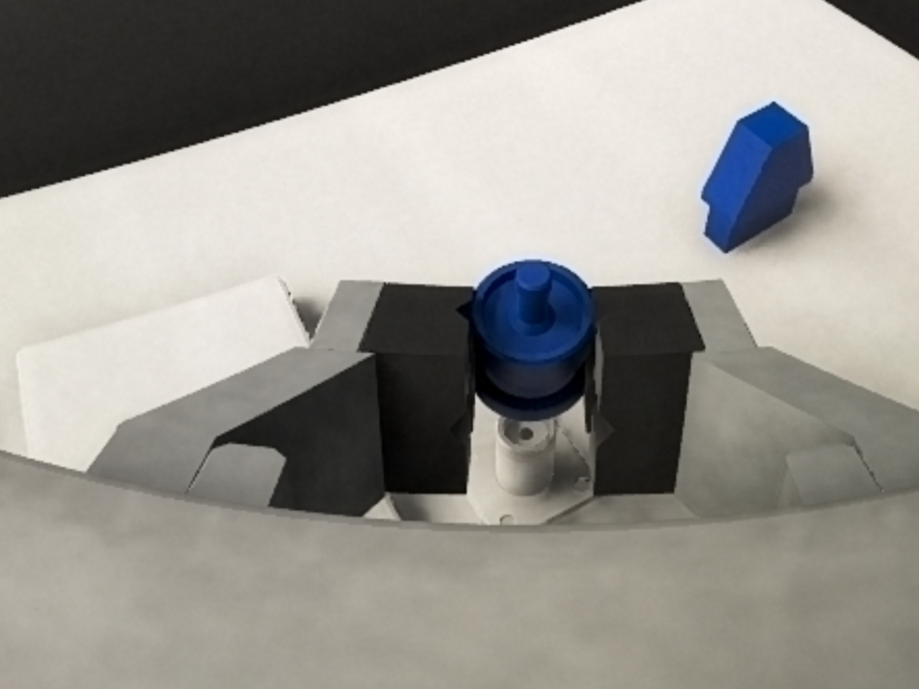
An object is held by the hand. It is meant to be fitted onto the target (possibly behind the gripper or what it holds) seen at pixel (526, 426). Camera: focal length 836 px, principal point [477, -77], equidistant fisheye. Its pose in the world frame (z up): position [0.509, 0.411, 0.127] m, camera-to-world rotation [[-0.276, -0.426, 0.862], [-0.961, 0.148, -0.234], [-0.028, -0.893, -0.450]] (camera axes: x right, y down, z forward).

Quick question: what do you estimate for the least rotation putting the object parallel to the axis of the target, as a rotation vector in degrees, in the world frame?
[2, 6, 0]

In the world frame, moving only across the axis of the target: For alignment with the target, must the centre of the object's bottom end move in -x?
no

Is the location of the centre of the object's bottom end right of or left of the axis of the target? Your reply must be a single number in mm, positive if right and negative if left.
0

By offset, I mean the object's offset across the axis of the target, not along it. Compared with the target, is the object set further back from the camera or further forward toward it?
Further forward

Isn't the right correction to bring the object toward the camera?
No

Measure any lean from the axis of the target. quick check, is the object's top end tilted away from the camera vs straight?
no

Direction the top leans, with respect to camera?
Toward the camera.

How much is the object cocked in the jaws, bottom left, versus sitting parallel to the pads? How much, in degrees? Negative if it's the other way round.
0
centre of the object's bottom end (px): [529, 369]
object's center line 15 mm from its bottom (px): [532, 307]
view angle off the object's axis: 26°
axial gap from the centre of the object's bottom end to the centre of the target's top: 18 mm
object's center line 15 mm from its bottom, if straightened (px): [532, 294]
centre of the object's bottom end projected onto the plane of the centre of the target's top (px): [527, 437]
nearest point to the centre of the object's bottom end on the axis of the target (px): [528, 357]
